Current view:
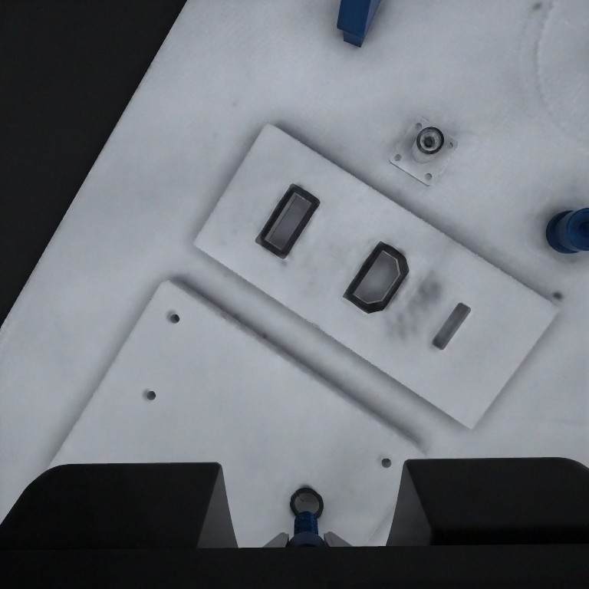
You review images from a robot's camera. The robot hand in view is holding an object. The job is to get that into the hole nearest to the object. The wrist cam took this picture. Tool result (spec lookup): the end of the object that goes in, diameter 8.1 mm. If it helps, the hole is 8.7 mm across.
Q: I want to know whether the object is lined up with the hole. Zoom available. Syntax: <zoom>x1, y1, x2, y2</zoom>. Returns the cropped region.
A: <zoom>240, 489, 340, 589</zoom>
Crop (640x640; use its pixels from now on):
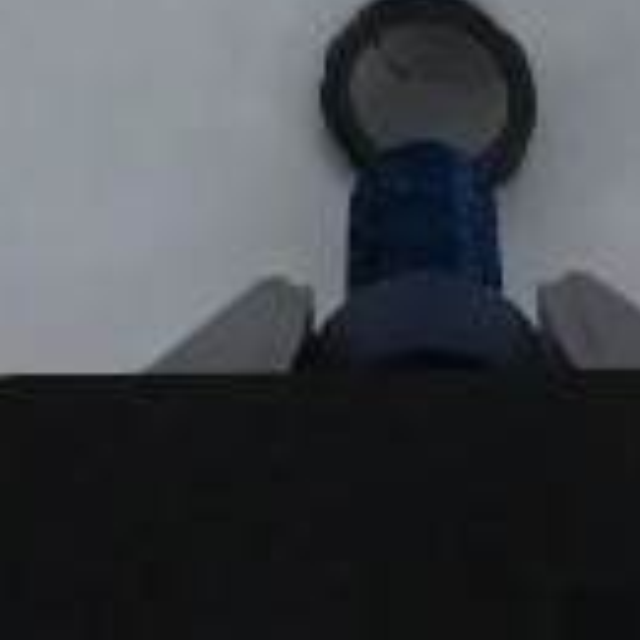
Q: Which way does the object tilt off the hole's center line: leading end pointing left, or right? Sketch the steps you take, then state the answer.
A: Leading end at (422, 210)
10 mm back along its center line: (424, 297)
If it were straight, that would be at (403, 314)
The difference has a component of 18.3 px right
At about 19.6 px/mm, that's 18.3 / 19.6 = 0.9 mm
Its tail end leans asin(0.9 / 10) = 5° that way, so its leading end points left
So: Left
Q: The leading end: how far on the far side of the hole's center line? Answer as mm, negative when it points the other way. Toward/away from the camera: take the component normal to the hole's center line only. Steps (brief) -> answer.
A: Leading end at (422, 210), hole at (428, 99)
Gap along the axis ≈ 2.3 mm
Pushed straight in, it lands at (426, 187)
Its miss has a component of 86.4 px away from the camera
Scale that way ≈ 17.33 px/mm
Offset = 86.4 / 17.33 = 5.0 mm
So: 5.0
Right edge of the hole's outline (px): (507, 117)
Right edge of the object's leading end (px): (495, 224)
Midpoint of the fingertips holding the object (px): (412, 354)
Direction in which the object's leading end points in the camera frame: [0.01, 0.03, 1.00]
